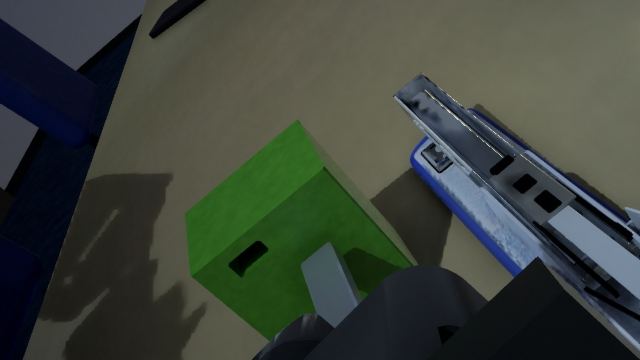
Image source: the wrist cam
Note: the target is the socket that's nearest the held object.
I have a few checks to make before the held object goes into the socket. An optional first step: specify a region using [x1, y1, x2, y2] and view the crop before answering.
[180, 100, 440, 360]
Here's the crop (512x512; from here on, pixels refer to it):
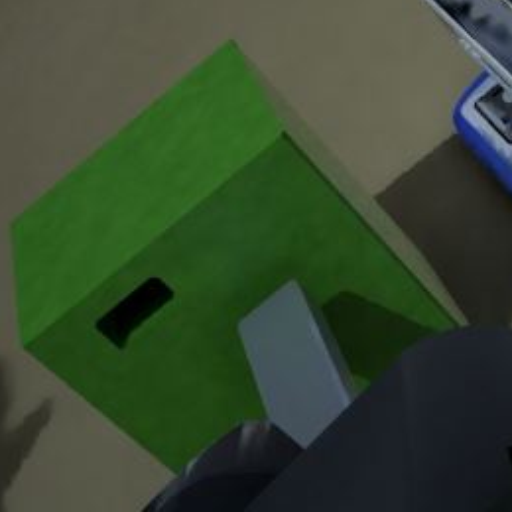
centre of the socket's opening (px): [137, 312]
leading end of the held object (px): [276, 313]
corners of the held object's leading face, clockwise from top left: [234, 325], [293, 277], [317, 300], [259, 347]
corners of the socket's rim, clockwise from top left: [92, 324], [154, 273], [183, 300], [121, 350]
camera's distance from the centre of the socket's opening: 19.0 cm
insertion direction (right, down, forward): [-0.23, -0.43, 0.87]

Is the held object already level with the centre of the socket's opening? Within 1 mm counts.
no
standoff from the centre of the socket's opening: 4.7 mm
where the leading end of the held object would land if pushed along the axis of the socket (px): [269, 296]
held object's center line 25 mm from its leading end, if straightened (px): [319, 413]

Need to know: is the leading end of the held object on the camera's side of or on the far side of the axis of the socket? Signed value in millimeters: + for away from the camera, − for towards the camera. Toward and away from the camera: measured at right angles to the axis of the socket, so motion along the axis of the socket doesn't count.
5.0

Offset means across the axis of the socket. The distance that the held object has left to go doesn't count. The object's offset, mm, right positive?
19.7 mm

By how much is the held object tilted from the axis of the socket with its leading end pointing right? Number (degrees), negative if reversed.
1

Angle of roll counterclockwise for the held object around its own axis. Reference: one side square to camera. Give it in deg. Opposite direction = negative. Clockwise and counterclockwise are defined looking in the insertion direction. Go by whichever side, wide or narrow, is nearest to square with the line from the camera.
21
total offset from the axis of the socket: 20.4 mm
